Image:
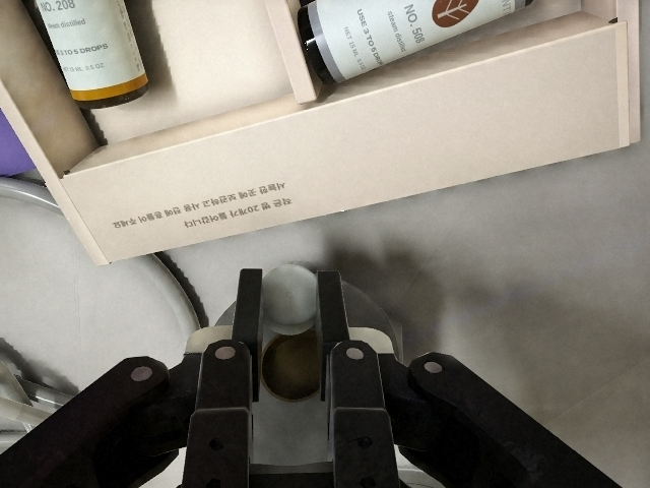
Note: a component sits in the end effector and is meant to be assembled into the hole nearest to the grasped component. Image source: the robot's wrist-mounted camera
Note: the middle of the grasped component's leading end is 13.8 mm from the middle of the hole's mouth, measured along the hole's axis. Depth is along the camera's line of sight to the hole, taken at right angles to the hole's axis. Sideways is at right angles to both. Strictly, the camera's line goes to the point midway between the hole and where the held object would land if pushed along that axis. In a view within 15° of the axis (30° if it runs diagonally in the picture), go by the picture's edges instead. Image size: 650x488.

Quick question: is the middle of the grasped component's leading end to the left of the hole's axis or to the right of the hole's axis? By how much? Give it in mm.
8.5 mm right
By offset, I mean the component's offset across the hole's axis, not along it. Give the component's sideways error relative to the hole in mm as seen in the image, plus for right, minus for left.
+8.5 mm
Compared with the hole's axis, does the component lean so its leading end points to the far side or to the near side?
far side
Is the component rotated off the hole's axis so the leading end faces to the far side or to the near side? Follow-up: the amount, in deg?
11.2° to the far side
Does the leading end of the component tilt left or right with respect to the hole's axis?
left
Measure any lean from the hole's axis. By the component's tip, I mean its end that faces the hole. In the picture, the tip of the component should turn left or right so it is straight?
right
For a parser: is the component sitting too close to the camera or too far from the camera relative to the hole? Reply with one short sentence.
It is too far from the camera.
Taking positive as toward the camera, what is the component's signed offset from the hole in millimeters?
-14.1 mm
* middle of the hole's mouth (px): (295, 363)
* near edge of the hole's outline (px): (312, 393)
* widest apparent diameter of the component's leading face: 64 px
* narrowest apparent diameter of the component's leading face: 60 px
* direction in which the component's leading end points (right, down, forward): [-0.07, 0.44, 0.89]
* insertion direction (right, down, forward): [0.17, 0.51, 0.84]
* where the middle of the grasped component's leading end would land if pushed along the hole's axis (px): (298, 320)
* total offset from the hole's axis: 16.4 mm
